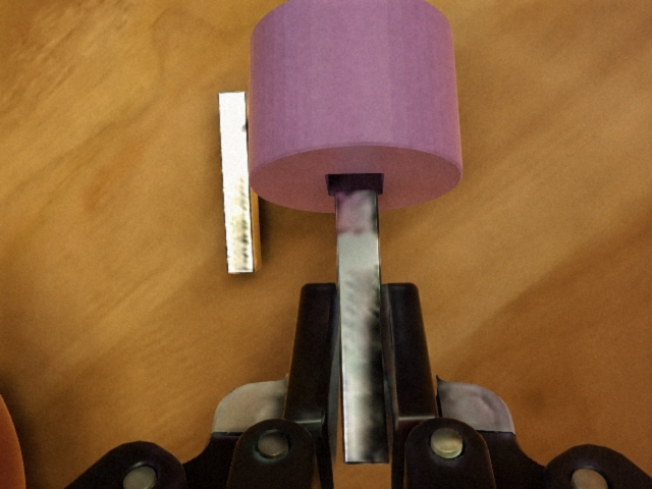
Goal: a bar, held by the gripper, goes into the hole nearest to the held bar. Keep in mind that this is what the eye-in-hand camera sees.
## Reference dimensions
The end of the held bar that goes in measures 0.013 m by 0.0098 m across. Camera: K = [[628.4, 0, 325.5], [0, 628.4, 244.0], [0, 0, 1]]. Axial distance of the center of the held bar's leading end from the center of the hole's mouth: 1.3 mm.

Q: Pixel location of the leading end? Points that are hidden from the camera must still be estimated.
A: (356, 198)
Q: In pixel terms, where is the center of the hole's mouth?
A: (355, 184)
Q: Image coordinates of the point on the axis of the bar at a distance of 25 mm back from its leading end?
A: (358, 307)
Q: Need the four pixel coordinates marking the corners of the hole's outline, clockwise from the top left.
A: (324, 174), (384, 171), (382, 194), (328, 196)
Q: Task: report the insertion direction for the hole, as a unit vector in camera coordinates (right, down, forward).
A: [-0.02, -0.97, 0.22]
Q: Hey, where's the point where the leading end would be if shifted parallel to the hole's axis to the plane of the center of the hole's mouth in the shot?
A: (356, 192)
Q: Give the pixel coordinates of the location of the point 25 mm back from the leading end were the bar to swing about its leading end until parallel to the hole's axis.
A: (360, 307)
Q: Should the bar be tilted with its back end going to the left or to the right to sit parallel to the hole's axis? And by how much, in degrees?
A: right, 1°
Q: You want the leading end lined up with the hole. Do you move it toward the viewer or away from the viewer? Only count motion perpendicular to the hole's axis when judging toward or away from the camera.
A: toward
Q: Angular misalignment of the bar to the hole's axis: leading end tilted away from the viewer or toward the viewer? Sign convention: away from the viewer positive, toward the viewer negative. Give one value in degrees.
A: 2
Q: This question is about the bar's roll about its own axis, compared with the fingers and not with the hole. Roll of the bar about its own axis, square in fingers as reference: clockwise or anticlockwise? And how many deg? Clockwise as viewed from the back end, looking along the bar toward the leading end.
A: anticlockwise, 1°
